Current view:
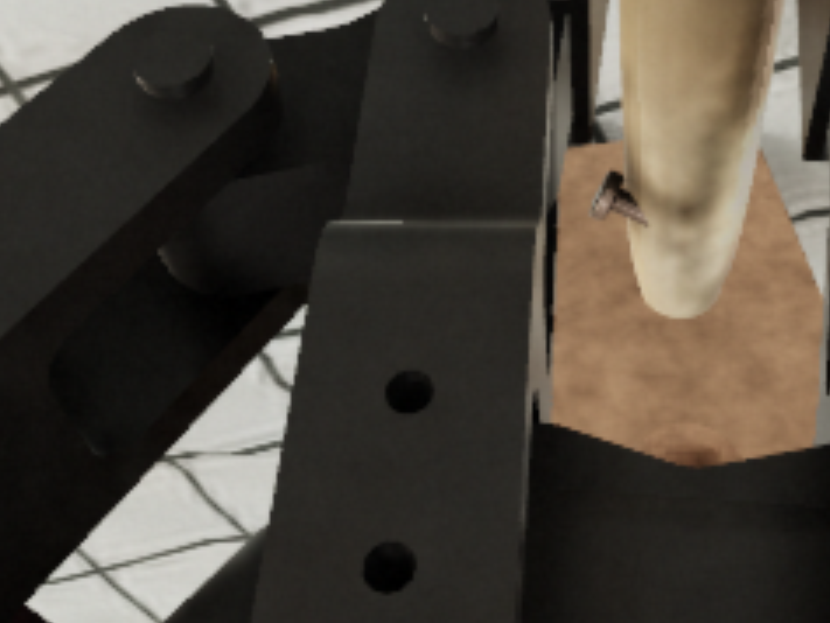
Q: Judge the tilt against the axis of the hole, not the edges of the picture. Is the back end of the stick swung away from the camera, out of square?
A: Yes
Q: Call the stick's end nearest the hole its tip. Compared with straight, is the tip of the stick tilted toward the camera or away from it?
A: The tip is tilted 4° toward the camera.
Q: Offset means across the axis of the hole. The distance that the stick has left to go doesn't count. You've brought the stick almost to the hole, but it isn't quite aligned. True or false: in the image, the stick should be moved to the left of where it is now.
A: False
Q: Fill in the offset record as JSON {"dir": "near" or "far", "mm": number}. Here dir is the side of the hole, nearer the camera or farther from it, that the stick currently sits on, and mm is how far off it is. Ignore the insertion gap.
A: {"dir": "far", "mm": 8.4}
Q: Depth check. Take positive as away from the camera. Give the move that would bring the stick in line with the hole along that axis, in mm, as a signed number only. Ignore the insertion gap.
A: -8.4
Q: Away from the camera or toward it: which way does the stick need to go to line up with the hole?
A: toward
